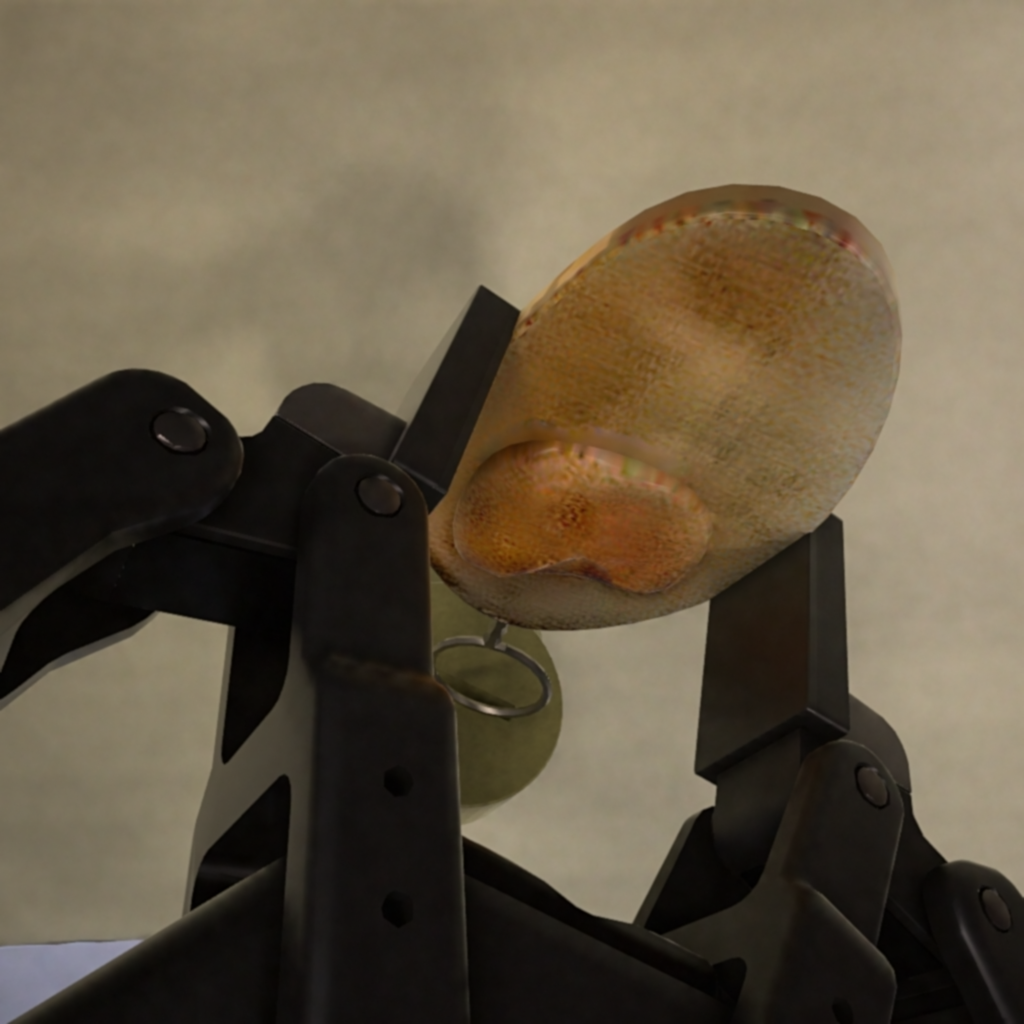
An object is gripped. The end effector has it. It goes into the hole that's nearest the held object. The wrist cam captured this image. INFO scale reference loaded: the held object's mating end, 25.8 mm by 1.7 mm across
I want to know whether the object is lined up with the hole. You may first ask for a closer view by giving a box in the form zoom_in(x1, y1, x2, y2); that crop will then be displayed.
zoom_in(380, 510, 770, 900)
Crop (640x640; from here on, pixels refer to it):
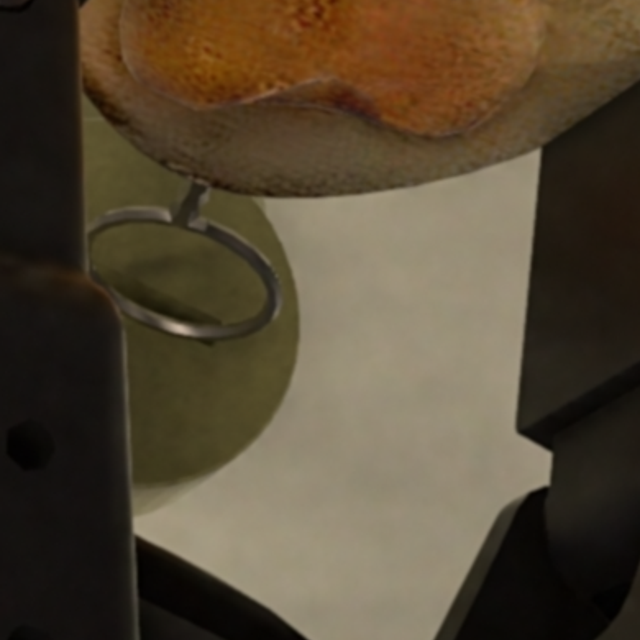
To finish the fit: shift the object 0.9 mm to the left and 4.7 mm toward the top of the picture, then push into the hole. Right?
No. Swing the object's back end 3° to the left and 3° toward the bottom of the picture, pivoting on its leading end. Then make that move, and guide it straight in.
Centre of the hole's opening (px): [124, 290]
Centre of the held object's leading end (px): [136, 318]
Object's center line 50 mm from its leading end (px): [321, 128]
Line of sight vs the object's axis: 32°
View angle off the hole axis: 29°
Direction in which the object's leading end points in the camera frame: [-0.42, 0.54, 0.73]
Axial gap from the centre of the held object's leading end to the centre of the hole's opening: 2.8 mm
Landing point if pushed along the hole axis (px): [129, 326]
